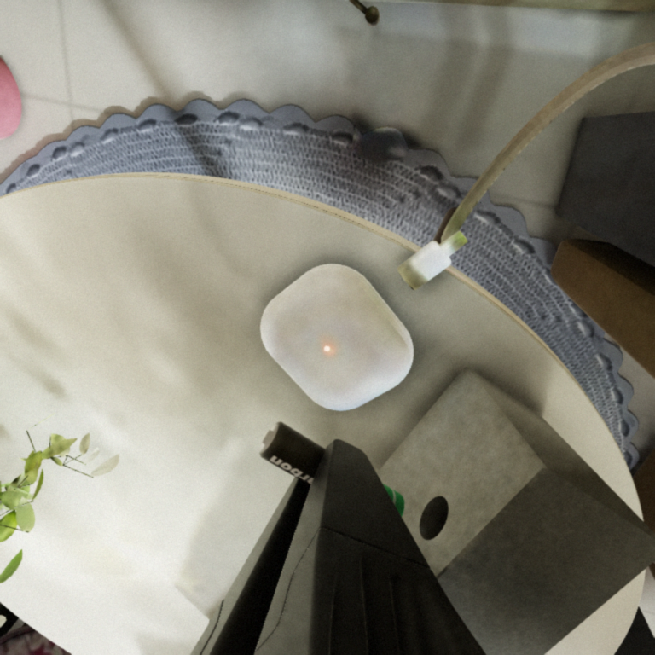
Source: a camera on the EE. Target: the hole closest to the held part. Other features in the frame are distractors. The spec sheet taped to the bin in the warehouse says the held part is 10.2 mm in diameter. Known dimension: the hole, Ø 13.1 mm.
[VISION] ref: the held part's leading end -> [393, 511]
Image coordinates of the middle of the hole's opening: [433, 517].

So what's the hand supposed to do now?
Swing the held part's back end 8.4 degrees away from the viewer, pivoting on its leading end. Shift the held part 4.4 mm toward the top of the picture and 1.0 mm away from the viewer. Then guide it straight in.

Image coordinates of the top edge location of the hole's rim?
[442, 496]

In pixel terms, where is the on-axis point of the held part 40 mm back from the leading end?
[279, 443]

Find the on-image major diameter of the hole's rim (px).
46 px

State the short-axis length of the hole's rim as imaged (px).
25 px

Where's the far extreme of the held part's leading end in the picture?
[384, 505]

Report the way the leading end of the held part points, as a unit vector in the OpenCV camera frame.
[0.79, 0.56, 0.24]

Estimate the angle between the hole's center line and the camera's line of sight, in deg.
59.0 degrees

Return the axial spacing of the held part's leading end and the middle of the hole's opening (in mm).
12.5 mm

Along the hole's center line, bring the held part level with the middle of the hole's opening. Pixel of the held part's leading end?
[428, 532]

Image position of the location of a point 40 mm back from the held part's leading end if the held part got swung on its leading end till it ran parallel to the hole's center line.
[276, 439]
